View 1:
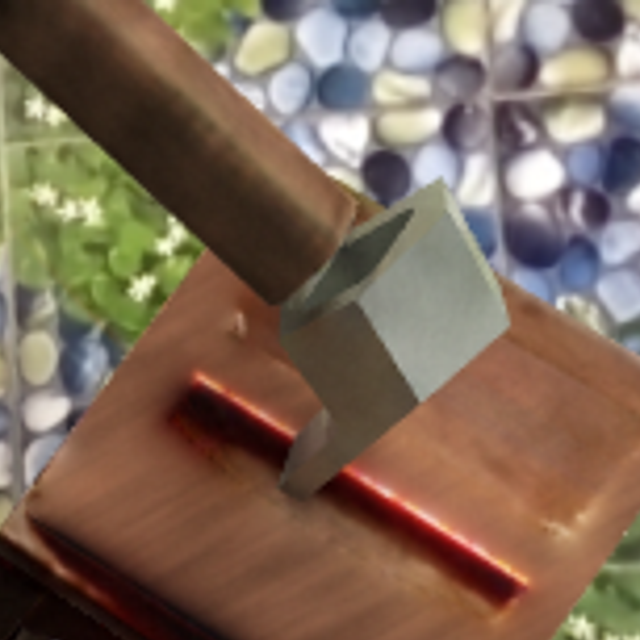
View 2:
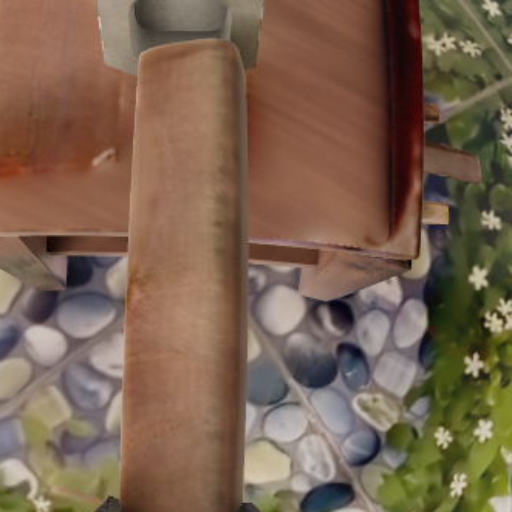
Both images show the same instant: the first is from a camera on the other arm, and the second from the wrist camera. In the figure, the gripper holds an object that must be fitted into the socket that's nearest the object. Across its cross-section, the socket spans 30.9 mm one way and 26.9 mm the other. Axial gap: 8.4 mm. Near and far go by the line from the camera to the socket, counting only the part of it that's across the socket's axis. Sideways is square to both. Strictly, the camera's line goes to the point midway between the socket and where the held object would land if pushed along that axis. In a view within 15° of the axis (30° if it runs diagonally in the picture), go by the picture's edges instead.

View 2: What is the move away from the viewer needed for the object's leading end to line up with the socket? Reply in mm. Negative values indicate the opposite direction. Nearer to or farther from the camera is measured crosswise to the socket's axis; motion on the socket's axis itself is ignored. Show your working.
View 2: leading end at (193, 61), socket at (180, 31)
View 1: leading end at (318, 262), socket at (354, 262)
Let g be the gap along the axis, d the offset away from view 2's camera, and s the offset to the right in view 2
s ≈ 4.3 mm
In view 2 it looks 9.7 mm out along the axis: 0.57 g + 0.82 d - 0.02 s = 9.7
In view 1 it looks 8.0 mm out along the axis: 0.94 g + 0.21 d - 0.27 s = 8.0
Solving: g = 8.4 mm, d = 6.1 mm
Answer: -6.1
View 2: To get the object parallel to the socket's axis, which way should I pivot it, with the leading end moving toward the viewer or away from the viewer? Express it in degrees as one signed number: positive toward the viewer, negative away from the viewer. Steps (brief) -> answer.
If it were straight, the object would be seen about 38° from end-on
It's seen about 51° from end-on
Its rear end leans 51 - 38 = 13° away from the viewer, so its leading end points toward the viewer
Answer: -13
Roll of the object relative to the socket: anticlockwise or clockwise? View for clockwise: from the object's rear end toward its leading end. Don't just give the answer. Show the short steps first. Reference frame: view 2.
Across its leading end, its midline runs from (151, 66) to (237, 56)
Matched to the socket, that would run from (149, 60) to (237, 63)
So it's rolled about 15° anticlockwise
Answer: Anticlockwise
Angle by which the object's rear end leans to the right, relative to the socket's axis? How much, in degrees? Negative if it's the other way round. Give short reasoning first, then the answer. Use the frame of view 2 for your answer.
Leading end at (193, 61)
50 mm back along its center line: (190, 199)
If it were straight, that would be at (193, 177)
The difference has a component of 2.2 px to the left
At about 3.78 px/mm, that's 2.2 / 3.78 = 0.6 mm
Its rear end leans asin(0.6 / 50) = 1° that way, so its leading end points to the right
Answer: -1
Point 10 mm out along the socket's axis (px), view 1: (340, 237)
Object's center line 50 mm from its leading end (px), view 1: (211, 159)
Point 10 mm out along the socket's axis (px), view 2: (179, 49)
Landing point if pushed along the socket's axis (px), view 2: (193, 46)
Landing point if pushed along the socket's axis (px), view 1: (330, 281)
